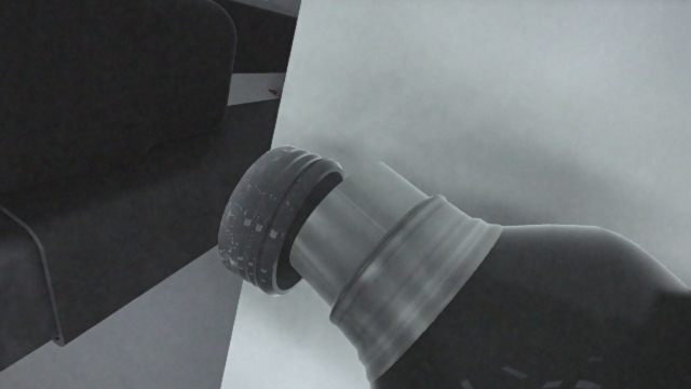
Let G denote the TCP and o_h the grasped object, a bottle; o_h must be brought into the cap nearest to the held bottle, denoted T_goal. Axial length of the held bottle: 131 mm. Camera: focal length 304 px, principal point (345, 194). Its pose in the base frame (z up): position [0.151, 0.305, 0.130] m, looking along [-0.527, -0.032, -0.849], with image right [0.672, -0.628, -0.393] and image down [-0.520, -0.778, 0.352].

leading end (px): (342, 217)
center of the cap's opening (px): (313, 230)
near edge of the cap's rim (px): (291, 223)
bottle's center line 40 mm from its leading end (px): (481, 343)
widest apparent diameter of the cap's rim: 131 px
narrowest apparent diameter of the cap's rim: 39 px
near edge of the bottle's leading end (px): (321, 201)
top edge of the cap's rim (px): (340, 173)
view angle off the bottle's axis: 72°
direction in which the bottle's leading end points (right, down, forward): [-0.71, -0.61, 0.35]
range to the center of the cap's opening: 8.2 cm
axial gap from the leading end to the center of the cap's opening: 6.8 mm
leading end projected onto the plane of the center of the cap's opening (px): (319, 206)
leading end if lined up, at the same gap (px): (336, 241)
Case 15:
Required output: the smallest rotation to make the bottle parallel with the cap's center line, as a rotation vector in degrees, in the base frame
[11, 7, 11]
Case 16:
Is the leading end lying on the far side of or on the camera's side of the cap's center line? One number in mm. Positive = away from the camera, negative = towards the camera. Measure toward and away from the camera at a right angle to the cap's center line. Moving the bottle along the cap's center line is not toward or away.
-4.9
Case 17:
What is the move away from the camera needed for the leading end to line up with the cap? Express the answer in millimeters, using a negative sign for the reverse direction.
+4.9
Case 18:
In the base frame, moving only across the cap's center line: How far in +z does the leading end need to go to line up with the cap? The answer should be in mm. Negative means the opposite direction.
-0.4
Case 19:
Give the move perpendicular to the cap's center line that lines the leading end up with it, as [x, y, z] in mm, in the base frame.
[-6.7, -4.2, -0.4]
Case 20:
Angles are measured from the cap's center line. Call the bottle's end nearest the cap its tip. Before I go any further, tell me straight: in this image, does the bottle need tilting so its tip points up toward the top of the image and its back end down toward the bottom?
No
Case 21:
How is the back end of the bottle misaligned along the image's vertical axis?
Tilted down
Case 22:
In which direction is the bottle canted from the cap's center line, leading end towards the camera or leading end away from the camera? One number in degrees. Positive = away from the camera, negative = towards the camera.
+5
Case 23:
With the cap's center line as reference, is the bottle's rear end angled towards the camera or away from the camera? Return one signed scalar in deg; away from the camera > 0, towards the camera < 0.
-5
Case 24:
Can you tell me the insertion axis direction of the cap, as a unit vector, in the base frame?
[-0.53, 0.85, 0.00]
